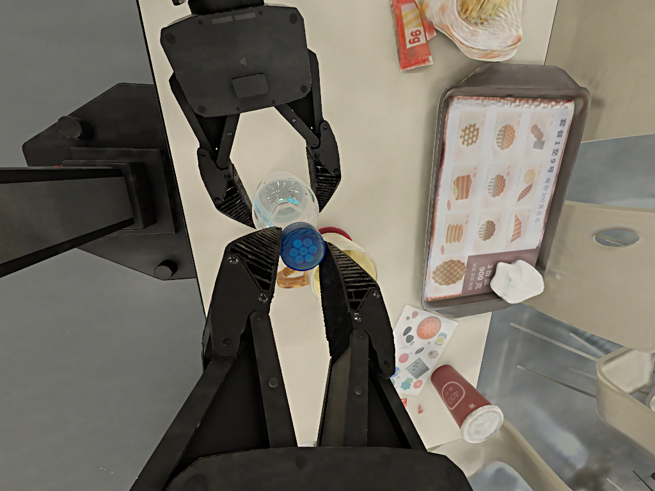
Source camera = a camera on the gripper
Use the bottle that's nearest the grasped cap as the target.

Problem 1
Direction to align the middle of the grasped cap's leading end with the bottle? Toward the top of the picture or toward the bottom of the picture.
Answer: Up

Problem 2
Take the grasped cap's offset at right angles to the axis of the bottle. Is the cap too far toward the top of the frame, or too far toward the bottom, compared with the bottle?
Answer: Too far toward the bottom

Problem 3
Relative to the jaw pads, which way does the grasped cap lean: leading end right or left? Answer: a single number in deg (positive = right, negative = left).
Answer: 0

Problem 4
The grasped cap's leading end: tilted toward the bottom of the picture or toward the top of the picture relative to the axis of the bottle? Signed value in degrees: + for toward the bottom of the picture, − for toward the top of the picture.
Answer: -2

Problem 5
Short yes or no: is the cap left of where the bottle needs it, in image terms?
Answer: No

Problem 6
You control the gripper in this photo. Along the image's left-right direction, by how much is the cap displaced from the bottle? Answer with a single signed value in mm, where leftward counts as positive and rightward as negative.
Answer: -6 mm
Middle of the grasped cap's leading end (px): (300, 242)
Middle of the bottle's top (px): (288, 221)
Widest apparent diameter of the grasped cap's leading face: 44 px
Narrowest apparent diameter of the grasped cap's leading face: 41 px
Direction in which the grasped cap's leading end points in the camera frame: [-0.23, -0.33, 0.92]
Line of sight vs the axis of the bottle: 12°
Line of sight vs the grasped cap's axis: 20°
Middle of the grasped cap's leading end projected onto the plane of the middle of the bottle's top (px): (297, 235)
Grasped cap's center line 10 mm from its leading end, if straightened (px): (301, 247)
